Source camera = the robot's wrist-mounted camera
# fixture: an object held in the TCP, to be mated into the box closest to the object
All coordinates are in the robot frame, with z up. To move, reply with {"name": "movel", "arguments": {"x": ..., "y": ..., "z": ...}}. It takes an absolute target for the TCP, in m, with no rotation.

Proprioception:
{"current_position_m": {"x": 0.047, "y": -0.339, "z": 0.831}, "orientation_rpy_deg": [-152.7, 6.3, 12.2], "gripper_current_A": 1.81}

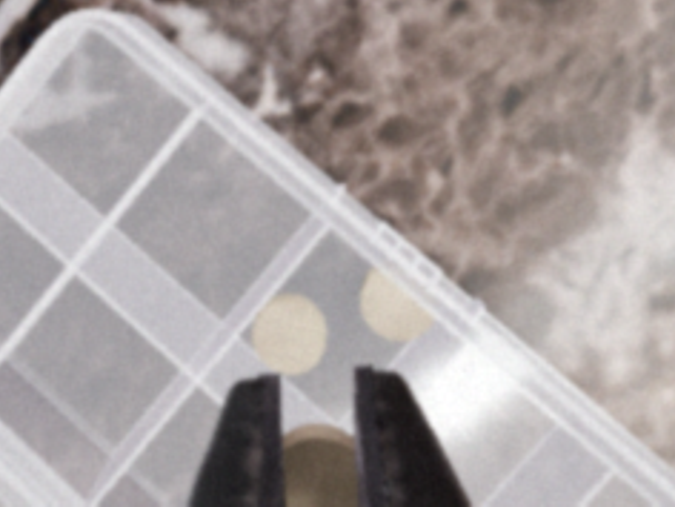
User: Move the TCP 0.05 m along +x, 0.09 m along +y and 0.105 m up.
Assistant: {"name": "movel", "arguments": {"x": 0.097, "y": -0.249, "z": 0.936}}
